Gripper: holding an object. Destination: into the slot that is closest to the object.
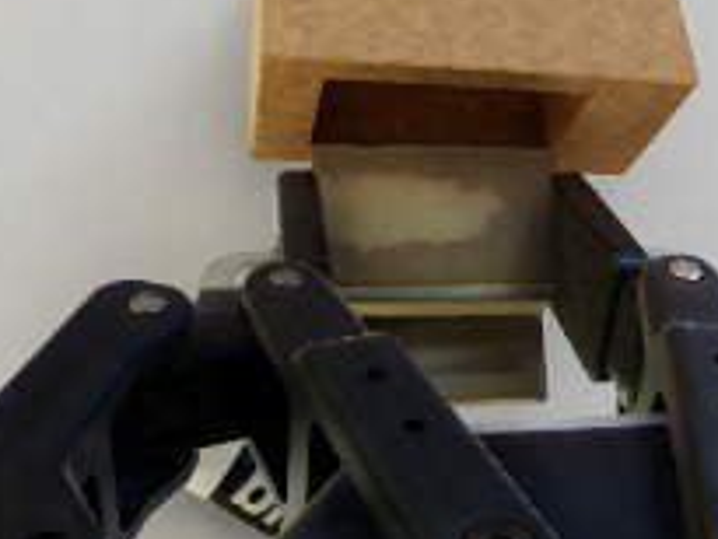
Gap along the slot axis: 3.5 mm
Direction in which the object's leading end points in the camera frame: [0.00, -0.92, 0.38]

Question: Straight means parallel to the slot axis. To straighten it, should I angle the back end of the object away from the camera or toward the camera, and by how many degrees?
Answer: Toward the camera, 5 degrees
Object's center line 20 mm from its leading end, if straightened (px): [433, 268]

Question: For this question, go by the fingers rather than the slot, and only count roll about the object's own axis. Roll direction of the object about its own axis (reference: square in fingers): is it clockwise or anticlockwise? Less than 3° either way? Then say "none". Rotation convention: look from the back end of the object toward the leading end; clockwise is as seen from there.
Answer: none
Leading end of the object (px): [426, 165]
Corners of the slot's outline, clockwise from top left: [323, 78], [591, 94], [549, 156], [308, 145]
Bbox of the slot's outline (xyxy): [308, 78, 591, 156]
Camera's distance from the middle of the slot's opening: 16.6 cm
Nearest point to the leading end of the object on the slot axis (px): [448, 138]
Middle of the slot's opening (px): [446, 120]
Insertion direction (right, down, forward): [0.02, -0.89, 0.46]
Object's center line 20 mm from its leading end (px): [433, 271]

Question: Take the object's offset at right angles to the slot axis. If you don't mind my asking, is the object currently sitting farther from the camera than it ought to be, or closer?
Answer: farther

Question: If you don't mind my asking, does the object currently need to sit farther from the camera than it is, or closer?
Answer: closer
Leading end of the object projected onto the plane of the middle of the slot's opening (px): [425, 147]
